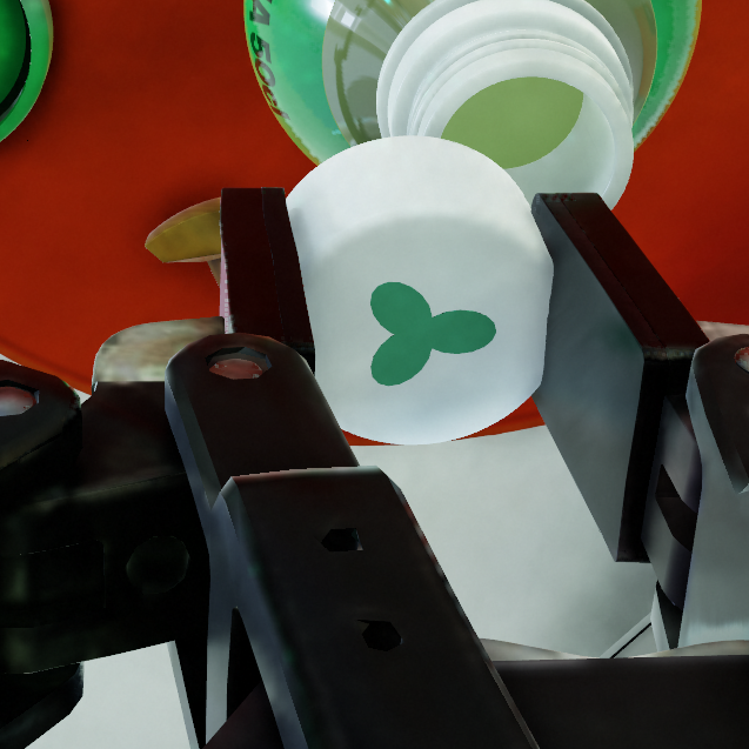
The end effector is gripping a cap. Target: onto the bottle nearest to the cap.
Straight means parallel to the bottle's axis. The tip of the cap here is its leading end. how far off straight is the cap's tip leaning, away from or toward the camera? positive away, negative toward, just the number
-4.2°
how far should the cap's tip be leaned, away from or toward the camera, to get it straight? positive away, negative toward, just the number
+4.2°
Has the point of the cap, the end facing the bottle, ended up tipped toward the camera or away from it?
Toward the camera
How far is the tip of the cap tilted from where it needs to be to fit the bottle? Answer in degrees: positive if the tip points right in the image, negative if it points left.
-2.9°
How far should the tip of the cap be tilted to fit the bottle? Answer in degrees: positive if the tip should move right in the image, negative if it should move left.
+2.9°
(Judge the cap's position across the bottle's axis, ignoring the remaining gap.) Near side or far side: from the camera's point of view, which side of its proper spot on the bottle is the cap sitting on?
Far side
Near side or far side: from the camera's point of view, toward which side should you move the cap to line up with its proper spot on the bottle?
Near side
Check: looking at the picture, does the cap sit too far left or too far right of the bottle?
Too far left
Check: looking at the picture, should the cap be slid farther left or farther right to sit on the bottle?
Farther right
